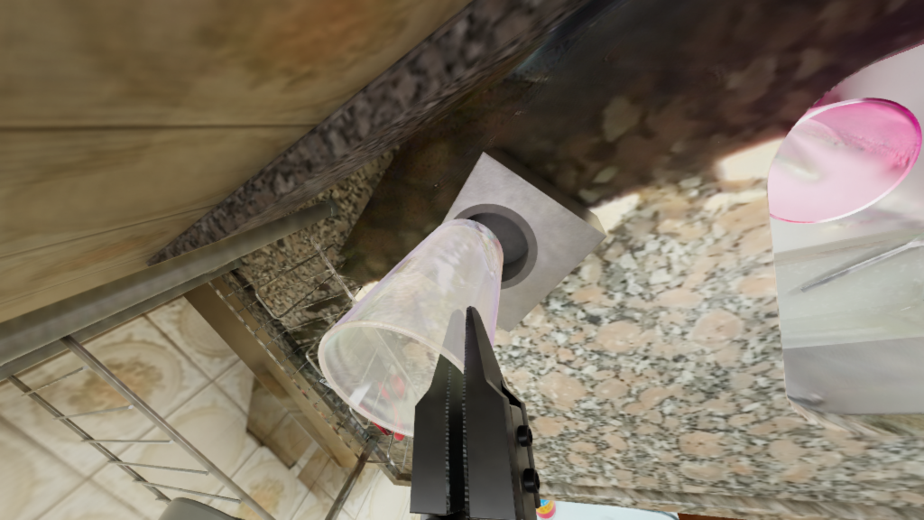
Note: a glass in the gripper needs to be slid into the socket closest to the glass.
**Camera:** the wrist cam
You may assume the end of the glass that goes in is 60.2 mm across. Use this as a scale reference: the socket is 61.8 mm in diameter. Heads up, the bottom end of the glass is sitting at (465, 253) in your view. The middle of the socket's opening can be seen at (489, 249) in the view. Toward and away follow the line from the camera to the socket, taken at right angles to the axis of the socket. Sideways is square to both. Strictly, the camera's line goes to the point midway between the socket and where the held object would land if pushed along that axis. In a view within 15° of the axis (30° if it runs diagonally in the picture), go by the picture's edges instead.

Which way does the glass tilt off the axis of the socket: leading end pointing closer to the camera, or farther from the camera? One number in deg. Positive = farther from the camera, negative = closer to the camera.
-3

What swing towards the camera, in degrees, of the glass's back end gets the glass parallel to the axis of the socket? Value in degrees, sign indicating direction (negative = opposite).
+3

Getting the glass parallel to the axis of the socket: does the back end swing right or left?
left

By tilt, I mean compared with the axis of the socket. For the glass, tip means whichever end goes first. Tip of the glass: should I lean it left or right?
Right.

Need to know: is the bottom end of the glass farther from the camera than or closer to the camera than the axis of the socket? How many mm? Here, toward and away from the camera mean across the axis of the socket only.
closer, 0.7 mm

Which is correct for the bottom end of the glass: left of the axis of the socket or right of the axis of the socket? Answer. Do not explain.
left

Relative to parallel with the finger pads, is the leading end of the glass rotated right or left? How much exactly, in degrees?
right, 3°
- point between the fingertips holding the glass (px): (465, 304)
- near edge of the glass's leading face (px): (481, 223)
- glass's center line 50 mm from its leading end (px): (444, 295)
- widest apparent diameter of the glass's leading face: 75 px
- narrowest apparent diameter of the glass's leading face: 63 px
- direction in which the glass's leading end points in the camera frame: [0.25, -0.50, 0.83]
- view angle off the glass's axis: 32°
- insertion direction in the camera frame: [0.28, -0.44, 0.85]
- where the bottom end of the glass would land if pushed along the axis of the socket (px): (474, 240)
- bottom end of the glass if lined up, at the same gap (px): (482, 263)
